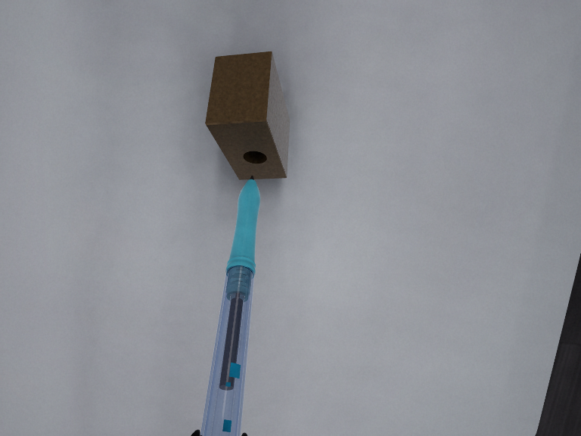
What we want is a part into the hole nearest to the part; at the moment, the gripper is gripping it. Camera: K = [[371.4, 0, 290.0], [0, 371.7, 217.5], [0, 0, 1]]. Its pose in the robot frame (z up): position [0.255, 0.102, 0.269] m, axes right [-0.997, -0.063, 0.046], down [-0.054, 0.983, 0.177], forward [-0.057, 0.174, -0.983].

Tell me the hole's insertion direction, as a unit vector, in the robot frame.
[-0.01, -0.85, -0.53]
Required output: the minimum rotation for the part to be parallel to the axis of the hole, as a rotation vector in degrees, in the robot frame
[-23, 0, 0]
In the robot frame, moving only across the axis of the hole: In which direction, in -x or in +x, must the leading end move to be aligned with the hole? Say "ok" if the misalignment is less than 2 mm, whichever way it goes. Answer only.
ok
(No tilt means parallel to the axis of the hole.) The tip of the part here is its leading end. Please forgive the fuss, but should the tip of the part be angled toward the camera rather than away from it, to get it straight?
Yes
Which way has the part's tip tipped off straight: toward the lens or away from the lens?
Away from the lens, by 23°.
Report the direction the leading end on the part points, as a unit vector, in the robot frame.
[-0.01, -0.58, -0.81]
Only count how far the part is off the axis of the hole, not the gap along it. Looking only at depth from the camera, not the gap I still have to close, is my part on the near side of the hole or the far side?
It's on the near side.
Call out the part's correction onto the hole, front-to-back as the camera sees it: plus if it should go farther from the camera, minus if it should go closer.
+2.1 mm
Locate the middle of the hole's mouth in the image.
(255, 157)
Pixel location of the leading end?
(252, 175)
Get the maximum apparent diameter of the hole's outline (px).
24 px
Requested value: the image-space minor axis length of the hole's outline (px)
12 px
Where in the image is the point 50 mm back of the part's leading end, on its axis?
(241, 262)
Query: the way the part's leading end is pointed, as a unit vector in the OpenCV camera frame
[0.01, -0.71, 0.70]
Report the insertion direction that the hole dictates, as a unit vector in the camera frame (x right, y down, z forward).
[0.04, -0.93, 0.37]
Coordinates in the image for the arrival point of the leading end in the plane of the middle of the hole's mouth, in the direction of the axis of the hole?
(254, 155)
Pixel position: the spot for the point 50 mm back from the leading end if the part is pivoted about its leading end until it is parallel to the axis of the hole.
(242, 284)
